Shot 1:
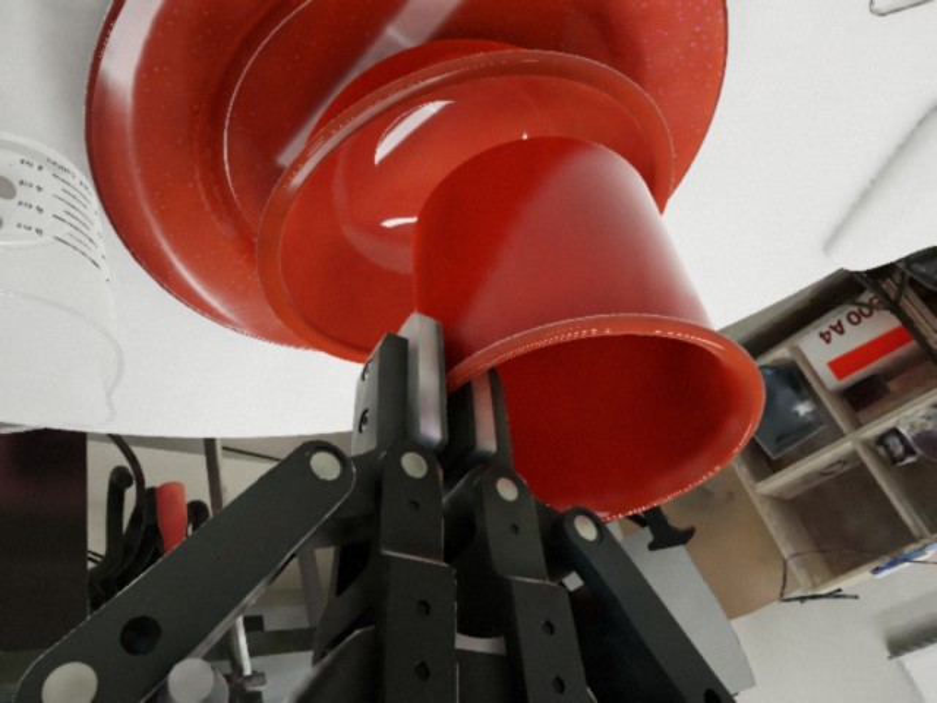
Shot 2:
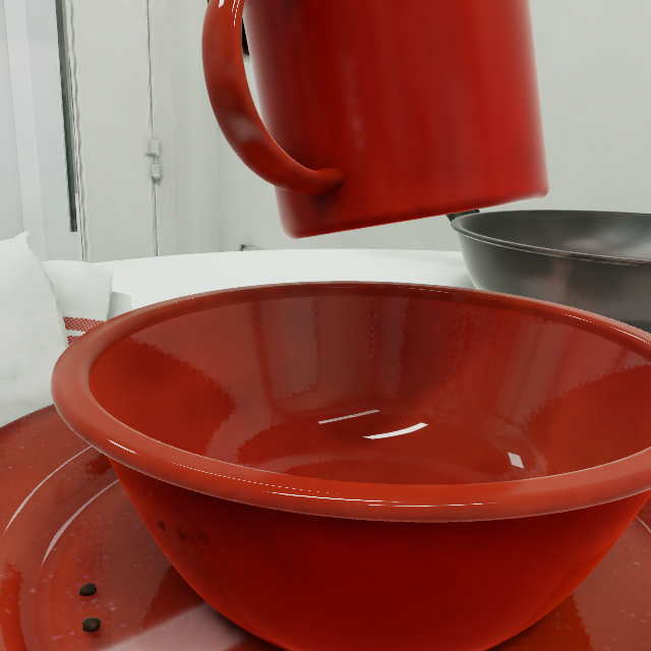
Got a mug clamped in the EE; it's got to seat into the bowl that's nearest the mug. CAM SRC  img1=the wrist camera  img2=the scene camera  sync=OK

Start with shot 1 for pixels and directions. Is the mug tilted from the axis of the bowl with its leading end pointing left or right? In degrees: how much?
right, 8°

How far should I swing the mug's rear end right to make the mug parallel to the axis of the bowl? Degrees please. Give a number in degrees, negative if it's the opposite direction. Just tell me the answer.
8
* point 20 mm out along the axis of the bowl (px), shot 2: (381, 274)
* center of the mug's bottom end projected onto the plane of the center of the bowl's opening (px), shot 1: (502, 177)
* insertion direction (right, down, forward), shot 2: [-0.03, 0.96, 0.27]
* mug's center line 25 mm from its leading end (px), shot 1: (544, 292)

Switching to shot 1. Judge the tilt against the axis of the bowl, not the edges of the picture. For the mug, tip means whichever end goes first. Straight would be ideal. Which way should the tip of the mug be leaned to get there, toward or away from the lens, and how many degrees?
Toward the lens, 11°

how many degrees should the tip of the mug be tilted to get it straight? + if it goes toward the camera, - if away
+11°
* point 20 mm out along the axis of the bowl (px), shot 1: (489, 286)
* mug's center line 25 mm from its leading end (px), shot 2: (401, 136)

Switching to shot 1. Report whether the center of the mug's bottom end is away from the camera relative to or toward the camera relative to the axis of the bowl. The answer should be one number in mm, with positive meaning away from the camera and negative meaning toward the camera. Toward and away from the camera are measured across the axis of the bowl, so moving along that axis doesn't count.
-28.7
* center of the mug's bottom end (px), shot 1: (531, 239)
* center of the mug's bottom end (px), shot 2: (413, 219)
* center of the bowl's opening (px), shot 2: (378, 347)
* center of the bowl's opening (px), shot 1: (473, 247)
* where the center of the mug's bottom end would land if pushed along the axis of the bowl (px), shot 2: (407, 316)
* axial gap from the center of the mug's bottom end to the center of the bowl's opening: 30.5 mm

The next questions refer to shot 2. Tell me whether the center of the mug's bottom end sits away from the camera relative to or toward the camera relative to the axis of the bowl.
away

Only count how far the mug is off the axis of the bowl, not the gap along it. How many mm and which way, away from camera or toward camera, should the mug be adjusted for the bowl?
34.2 mm toward the camera.
